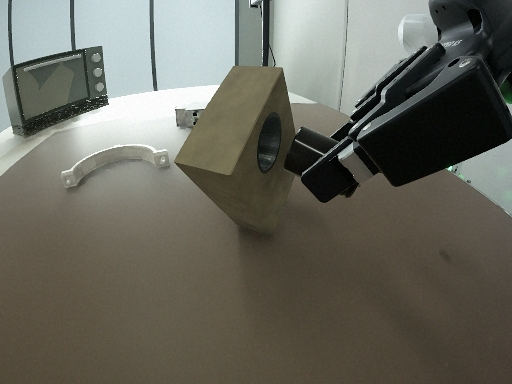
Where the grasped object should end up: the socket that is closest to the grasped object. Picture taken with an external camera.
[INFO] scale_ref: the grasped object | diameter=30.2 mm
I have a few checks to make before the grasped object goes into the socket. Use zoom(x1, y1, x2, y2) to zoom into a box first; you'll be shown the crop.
zoom(230, 80, 340, 190)
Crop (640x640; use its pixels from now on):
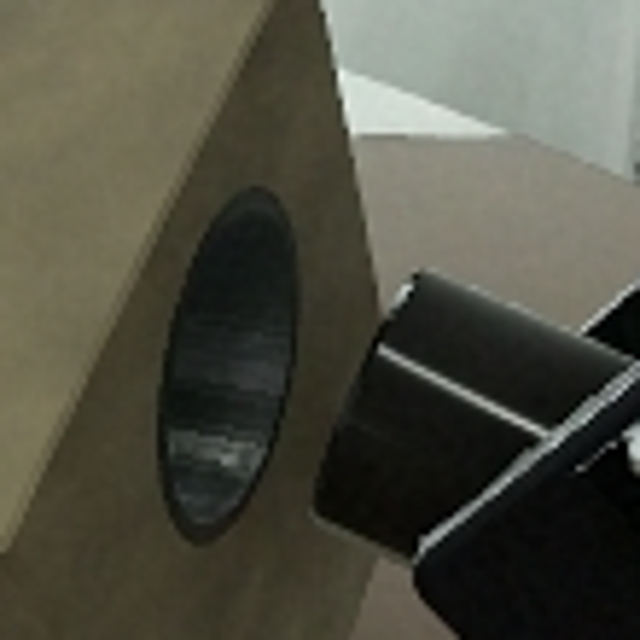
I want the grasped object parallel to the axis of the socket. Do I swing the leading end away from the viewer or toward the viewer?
Away
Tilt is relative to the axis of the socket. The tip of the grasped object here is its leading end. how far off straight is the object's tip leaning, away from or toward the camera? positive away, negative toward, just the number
-8°
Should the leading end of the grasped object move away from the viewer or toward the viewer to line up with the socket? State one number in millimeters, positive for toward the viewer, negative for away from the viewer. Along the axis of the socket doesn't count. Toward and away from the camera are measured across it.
18.0
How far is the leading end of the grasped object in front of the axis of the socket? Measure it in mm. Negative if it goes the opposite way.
-18.0
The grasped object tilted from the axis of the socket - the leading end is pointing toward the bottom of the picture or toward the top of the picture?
Up
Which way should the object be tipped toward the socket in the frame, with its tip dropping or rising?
dropping
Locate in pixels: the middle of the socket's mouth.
(236, 367)
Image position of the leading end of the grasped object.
(367, 395)
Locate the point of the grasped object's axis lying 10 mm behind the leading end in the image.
(452, 433)
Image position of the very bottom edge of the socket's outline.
(207, 523)
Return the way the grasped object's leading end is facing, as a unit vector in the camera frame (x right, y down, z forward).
[-0.89, -0.42, 0.19]
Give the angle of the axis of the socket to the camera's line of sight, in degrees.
70°
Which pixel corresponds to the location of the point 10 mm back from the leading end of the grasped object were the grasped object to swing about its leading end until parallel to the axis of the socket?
(457, 413)
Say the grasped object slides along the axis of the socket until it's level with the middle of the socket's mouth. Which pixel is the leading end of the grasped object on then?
(292, 380)
